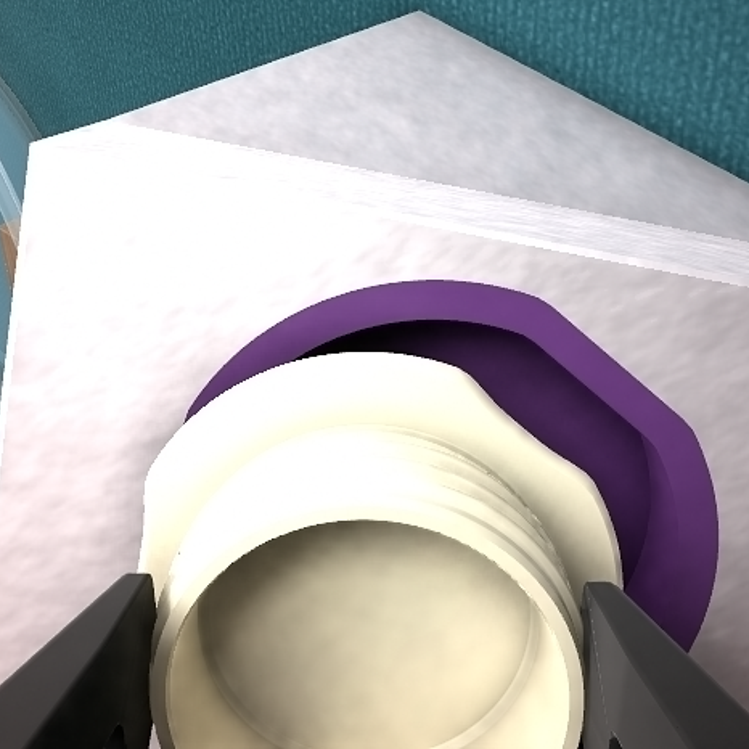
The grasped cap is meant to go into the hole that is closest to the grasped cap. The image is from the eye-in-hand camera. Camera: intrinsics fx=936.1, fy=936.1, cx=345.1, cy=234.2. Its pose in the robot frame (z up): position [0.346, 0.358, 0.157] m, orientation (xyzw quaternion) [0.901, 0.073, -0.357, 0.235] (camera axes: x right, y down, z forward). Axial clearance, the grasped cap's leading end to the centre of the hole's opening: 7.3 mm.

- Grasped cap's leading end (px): (368, 584)
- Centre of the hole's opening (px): (432, 552)
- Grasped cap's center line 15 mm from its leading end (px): (366, 659)
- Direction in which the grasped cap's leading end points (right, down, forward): [0.03, -0.20, 0.98]
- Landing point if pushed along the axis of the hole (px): (368, 553)
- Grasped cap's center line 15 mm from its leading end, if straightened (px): (366, 660)
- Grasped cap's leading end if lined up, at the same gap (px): (435, 583)
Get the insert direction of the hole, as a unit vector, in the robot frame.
[-0.63, -0.28, -0.72]
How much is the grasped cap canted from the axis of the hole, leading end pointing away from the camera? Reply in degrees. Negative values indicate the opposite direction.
0
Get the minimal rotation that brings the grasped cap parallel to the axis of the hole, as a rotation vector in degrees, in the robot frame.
[0, 0, 0]
